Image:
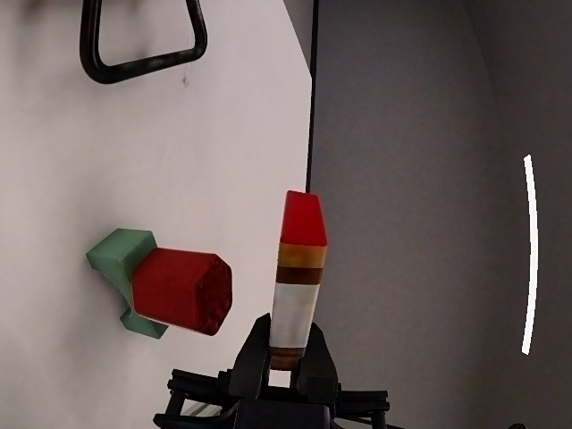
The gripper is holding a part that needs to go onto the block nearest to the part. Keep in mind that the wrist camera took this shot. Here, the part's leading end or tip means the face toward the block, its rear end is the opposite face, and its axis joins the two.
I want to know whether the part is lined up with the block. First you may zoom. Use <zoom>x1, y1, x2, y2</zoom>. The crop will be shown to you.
<zoom>130, 150, 370, 390</zoom>
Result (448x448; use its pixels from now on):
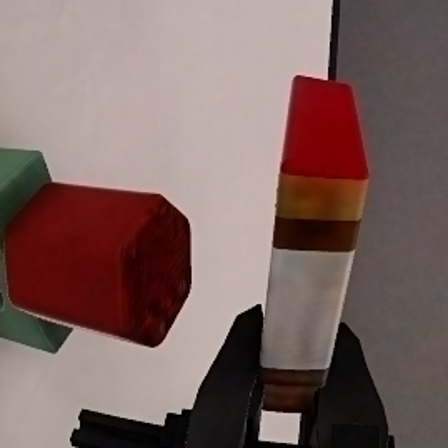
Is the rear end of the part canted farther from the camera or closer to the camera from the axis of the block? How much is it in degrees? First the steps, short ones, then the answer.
Leading end at [271, 246]
10 mm back along its center line: [311, 250]
If it were straight, that would be at [310, 249]
The difference has a component of 2.6 px farther from the camera
At about 0.91 px/mm, that's 2.6 / 0.91 = 2.9 mm
Its rear end leans asin(2.9 / 10) = 17° that way, so its leading end points closer to the camera
So: 17° farther
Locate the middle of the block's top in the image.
[162, 272]
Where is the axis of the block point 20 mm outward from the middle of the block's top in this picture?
[230, 282]
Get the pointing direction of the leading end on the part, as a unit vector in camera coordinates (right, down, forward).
[-0.99, -0.11, 0.00]
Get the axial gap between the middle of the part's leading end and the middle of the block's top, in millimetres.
30.0
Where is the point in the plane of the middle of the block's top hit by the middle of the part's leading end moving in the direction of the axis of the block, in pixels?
[166, 233]
